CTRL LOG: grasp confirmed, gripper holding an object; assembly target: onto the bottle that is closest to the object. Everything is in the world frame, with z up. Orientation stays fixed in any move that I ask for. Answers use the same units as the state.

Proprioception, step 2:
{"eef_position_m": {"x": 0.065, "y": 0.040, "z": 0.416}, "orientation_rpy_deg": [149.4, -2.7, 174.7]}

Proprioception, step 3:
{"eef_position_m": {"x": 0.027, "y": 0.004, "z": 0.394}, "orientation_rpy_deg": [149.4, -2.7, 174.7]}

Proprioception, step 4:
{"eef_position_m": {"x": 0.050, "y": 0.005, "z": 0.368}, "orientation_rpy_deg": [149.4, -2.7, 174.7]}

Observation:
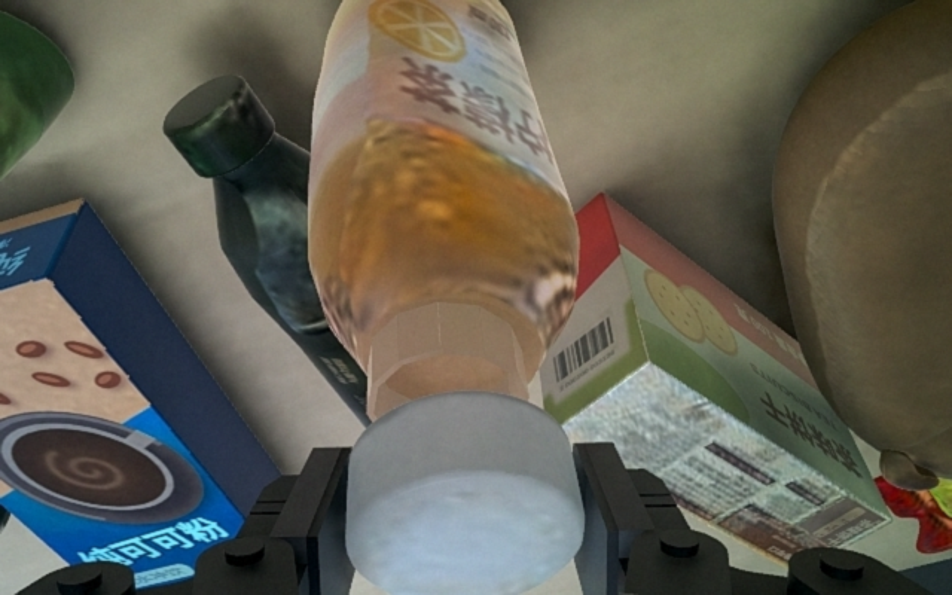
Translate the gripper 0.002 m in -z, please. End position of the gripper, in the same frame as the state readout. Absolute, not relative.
{"x": 0.050, "y": 0.005, "z": 0.366}

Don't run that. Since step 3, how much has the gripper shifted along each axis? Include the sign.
{"x": 0.023, "y": 0.001, "z": -0.026}

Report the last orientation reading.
[149.4, -2.7, 174.7]
